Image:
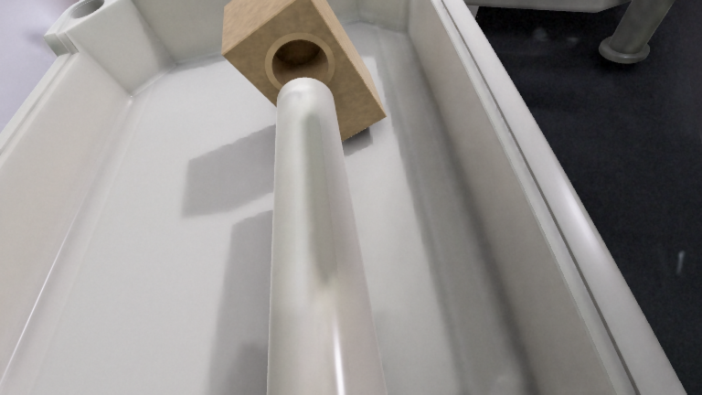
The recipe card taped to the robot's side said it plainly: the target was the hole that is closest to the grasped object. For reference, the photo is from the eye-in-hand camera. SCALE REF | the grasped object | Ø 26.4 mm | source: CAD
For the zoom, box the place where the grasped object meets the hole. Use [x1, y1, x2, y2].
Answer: [110, 0, 440, 330]
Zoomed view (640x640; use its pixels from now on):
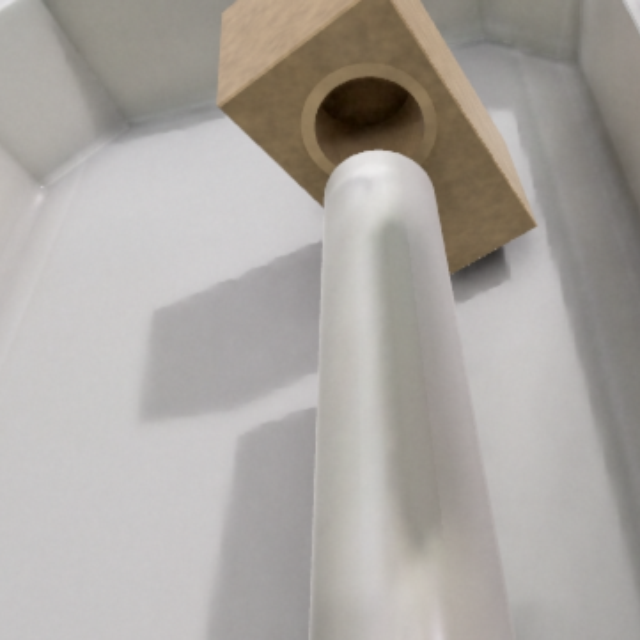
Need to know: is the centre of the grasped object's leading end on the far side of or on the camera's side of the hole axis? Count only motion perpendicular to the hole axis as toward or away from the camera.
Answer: Far side
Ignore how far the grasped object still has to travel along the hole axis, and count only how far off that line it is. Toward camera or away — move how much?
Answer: 6.8 mm toward the camera.
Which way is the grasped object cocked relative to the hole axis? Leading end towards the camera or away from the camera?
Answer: Away
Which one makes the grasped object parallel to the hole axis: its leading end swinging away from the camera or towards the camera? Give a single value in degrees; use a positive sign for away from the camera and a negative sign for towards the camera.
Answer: -7
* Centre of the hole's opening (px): (370, 130)
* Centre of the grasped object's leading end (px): (380, 201)
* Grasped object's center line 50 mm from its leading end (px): (391, 347)
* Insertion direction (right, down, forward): [-0.19, -0.81, 0.56]
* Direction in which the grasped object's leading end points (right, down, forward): [-0.13, -0.74, 0.66]
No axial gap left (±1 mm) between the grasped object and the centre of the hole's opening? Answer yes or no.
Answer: No
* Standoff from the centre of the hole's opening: 18.9 mm
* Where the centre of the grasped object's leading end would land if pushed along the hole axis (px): (372, 154)
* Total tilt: 8°
